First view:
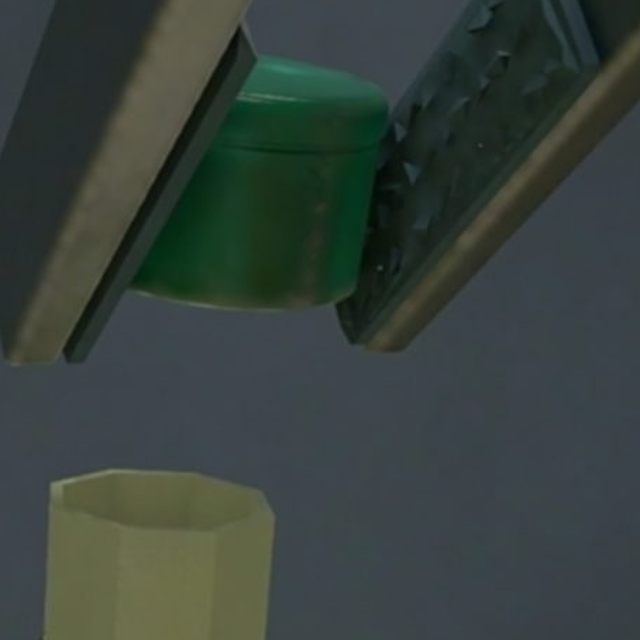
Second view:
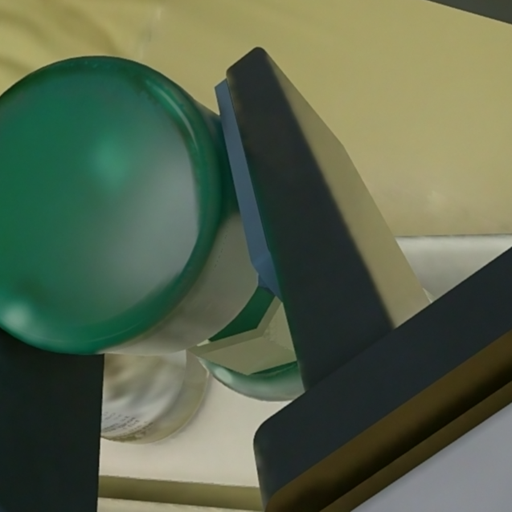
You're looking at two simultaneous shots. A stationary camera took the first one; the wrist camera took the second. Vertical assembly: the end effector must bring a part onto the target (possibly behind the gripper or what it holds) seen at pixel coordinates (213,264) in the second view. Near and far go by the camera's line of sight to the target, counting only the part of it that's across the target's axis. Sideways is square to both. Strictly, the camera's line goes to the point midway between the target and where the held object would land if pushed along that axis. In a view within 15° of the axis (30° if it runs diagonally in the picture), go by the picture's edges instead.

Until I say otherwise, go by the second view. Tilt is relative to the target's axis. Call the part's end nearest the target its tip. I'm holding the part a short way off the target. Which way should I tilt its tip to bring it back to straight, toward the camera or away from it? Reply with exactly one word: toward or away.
toward

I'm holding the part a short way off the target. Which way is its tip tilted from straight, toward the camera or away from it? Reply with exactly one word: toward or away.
away

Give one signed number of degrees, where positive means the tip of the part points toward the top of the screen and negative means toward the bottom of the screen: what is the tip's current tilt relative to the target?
4

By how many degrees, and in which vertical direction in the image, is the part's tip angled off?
4° up

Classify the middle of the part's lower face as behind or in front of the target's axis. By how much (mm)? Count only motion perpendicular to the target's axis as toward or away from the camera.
In front, 5 mm

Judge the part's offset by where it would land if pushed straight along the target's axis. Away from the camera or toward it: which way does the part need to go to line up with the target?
away
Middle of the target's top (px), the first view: [160, 498]
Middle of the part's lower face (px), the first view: [210, 267]
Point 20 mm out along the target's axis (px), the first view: [169, 339]
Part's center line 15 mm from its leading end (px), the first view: [227, 140]
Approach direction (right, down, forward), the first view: [-0.06, 0.97, 0.24]
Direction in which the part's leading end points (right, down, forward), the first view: [-0.13, 0.92, 0.37]
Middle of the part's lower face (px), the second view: [152, 225]
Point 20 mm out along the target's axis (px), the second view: [154, 231]
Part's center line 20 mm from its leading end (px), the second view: [85, 202]
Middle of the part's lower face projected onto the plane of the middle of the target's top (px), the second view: [239, 273]
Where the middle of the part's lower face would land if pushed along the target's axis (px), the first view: [195, 505]
